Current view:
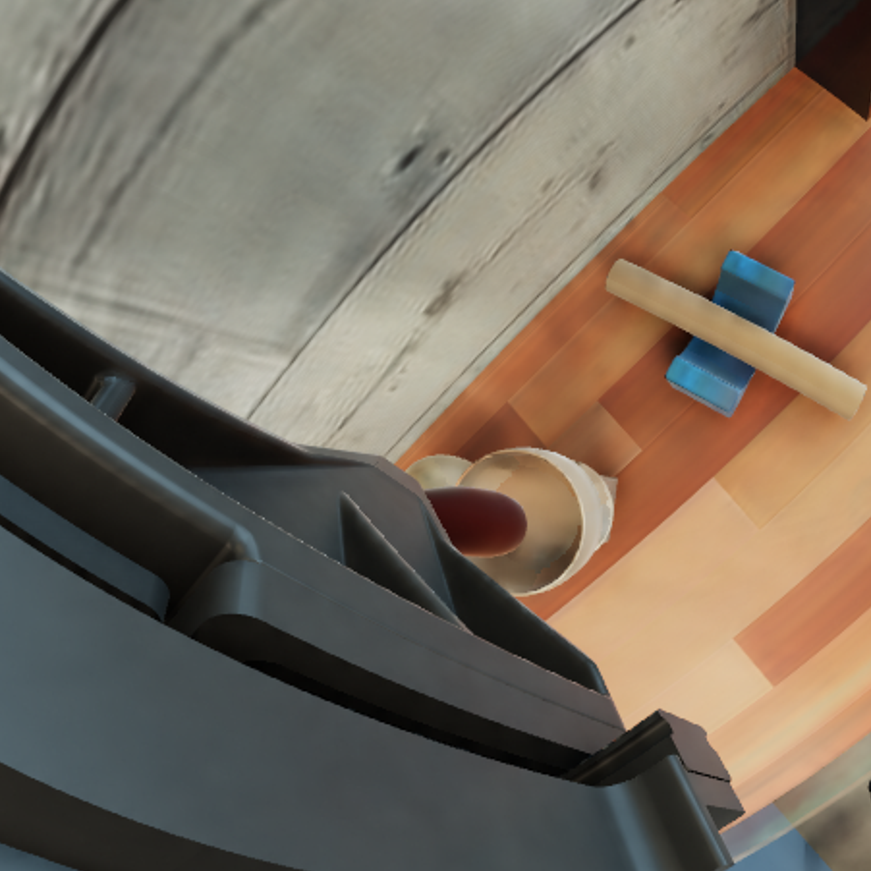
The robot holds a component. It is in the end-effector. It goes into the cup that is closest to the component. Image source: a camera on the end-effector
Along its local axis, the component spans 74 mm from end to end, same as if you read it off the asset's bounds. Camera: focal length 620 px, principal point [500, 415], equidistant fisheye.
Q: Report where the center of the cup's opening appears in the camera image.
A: [512, 523]
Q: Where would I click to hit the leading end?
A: [502, 525]
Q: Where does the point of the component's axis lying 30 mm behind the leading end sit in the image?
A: [444, 518]
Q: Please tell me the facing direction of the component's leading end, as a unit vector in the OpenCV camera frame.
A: [0.49, 0.20, 0.85]
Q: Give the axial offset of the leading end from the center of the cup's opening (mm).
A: 13.7 mm
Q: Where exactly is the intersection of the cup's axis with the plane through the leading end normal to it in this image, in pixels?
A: [495, 527]
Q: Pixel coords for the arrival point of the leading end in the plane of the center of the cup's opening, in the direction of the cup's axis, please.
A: [518, 521]
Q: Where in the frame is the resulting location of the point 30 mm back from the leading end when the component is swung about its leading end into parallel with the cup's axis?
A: [457, 535]
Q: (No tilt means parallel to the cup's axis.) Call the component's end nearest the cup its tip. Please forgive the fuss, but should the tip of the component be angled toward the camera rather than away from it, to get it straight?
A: No
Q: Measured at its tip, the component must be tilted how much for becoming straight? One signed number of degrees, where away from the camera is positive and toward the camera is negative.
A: +5°
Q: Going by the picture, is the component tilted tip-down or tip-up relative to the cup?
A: tip-down
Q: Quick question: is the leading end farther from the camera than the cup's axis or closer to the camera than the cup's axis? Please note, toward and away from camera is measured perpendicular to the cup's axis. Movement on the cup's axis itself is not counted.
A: Closer
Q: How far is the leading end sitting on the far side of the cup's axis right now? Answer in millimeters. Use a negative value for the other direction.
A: -2.2
